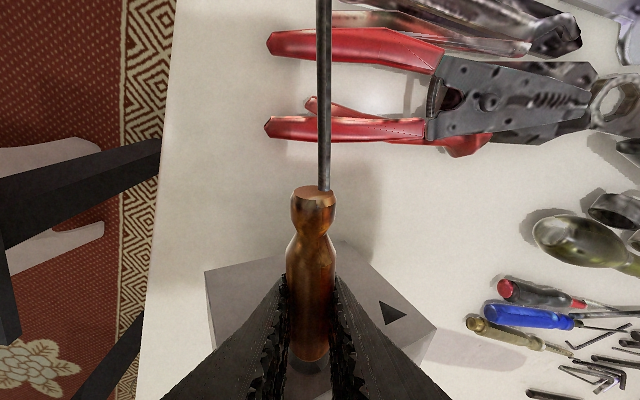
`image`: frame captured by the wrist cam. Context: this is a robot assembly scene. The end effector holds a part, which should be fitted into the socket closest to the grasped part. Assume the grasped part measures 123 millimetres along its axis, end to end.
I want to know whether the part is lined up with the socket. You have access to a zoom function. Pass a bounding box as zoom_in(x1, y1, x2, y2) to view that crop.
zoom_in(150, 140, 410, 400)
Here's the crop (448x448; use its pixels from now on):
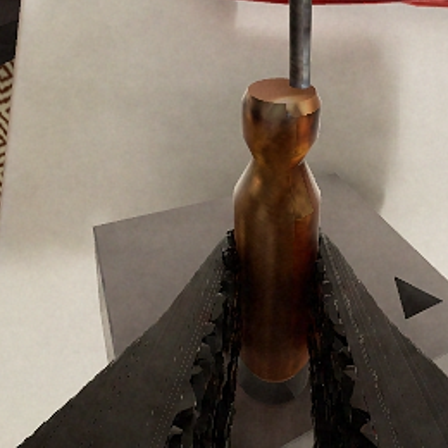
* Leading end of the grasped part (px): (274, 351)
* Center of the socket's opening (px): (271, 363)
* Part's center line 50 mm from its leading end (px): (278, 172)
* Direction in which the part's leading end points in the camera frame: [-0.03, 0.92, 0.40]
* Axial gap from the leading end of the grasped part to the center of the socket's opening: 4.7 mm
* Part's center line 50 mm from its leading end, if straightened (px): (303, 174)

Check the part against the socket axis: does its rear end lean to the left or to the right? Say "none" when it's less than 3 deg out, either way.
Left

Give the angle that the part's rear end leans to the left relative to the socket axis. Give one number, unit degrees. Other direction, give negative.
5

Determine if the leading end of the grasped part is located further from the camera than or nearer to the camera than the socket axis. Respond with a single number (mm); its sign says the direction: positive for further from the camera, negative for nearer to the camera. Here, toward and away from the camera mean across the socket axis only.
-0.3
